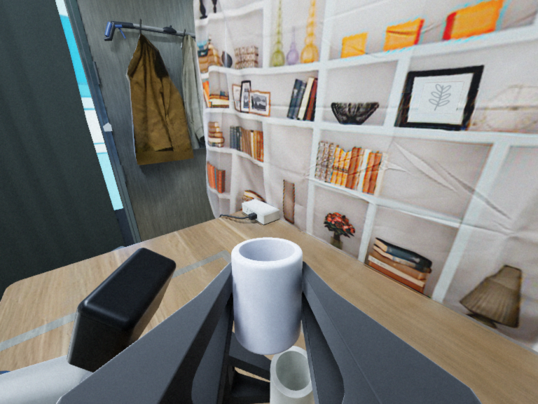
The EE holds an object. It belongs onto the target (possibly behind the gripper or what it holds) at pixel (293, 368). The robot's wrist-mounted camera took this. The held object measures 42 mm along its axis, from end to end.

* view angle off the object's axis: 49 deg
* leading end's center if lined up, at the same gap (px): [296, 331]
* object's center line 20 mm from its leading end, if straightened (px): [267, 297]
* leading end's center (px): [267, 327]
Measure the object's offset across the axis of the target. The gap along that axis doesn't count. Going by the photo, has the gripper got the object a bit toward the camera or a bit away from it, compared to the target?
A bit away from the camera, 1.0 mm.
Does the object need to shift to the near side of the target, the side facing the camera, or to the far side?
near
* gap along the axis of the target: 29.9 mm
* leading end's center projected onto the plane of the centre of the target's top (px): [267, 364]
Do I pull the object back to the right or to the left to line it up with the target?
right
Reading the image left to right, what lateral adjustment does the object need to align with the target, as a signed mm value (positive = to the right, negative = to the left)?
+14.3 mm
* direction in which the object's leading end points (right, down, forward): [0.01, 0.98, 0.18]
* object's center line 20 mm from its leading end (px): [267, 291]
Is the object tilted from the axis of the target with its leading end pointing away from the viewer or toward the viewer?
toward
